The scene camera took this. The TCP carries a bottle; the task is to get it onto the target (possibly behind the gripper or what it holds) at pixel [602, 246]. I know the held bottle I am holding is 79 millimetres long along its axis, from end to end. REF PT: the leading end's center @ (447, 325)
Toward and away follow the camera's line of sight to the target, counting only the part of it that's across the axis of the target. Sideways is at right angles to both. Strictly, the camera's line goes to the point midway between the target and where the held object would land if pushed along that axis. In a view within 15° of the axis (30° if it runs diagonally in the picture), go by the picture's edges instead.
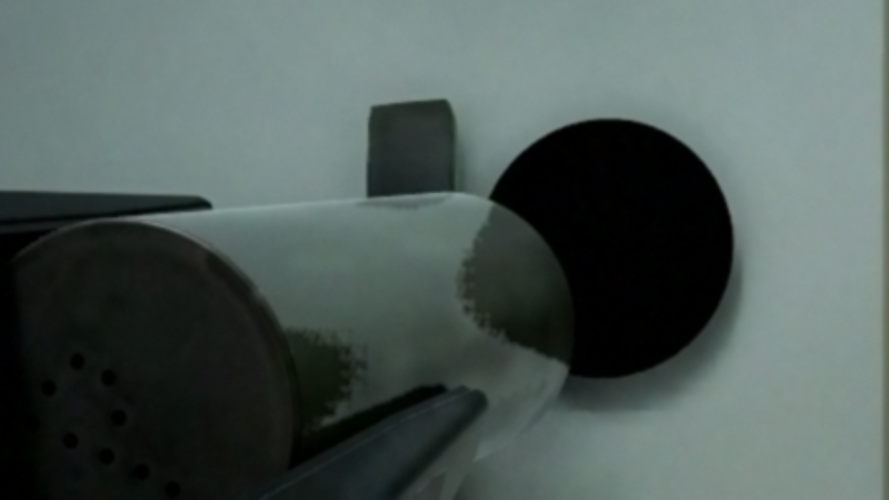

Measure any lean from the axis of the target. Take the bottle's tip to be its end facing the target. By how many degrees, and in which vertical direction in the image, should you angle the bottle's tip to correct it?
12° down

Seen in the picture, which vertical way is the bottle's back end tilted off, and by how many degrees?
Down, 12°

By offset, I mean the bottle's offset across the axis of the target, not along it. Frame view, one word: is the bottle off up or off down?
down

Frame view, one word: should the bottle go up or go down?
up

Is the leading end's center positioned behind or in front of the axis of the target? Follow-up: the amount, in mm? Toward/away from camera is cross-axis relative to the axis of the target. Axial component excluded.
10 mm behind

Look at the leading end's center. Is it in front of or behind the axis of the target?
Behind
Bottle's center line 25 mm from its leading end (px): (368, 346)
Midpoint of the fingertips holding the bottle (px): (329, 316)
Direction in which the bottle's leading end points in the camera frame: [0.24, 0.03, 0.97]
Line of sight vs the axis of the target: 15 deg
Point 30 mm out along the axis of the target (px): (545, 203)

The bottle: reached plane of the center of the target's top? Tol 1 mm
No
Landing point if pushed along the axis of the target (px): (468, 334)
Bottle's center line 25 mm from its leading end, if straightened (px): (381, 298)
